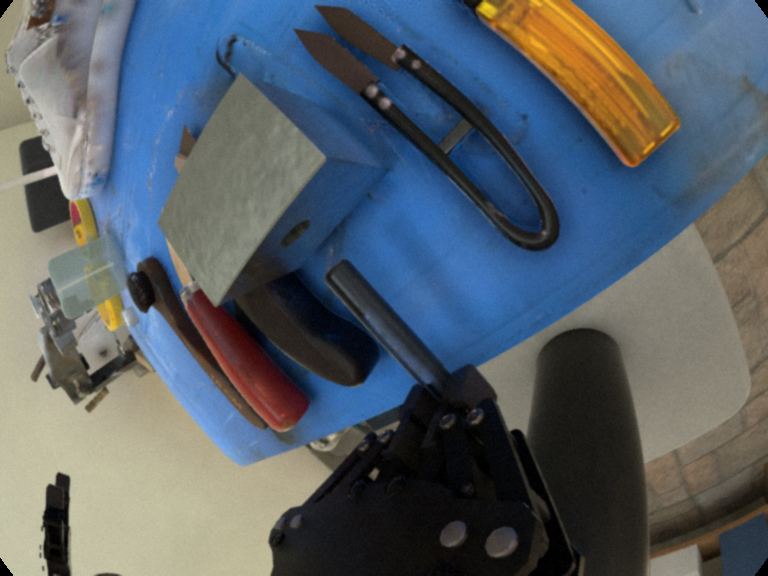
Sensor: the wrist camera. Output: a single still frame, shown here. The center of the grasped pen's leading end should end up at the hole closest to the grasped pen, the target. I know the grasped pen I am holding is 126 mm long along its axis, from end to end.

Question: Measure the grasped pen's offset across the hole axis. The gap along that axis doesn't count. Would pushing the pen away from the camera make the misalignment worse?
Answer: Yes
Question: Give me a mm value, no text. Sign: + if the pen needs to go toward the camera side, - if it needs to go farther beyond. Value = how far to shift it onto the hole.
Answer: 8
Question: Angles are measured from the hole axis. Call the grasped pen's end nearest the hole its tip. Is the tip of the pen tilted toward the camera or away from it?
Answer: toward
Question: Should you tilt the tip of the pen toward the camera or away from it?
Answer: away
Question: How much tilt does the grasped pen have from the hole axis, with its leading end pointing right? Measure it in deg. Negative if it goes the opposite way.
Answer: -0.2
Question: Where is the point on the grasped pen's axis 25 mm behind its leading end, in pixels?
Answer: (384, 323)
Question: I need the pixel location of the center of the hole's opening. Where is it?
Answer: (295, 233)
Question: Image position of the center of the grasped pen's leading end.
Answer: (333, 266)
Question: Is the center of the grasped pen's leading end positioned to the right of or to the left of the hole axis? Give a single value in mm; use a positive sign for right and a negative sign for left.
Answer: 2
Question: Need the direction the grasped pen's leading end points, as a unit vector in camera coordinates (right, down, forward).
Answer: [-0.66, -0.74, -0.14]
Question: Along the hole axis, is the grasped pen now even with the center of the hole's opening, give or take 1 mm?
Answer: no
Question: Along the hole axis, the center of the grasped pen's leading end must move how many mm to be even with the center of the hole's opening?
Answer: 14 mm
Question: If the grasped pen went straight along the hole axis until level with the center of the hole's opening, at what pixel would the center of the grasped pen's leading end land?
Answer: (305, 234)
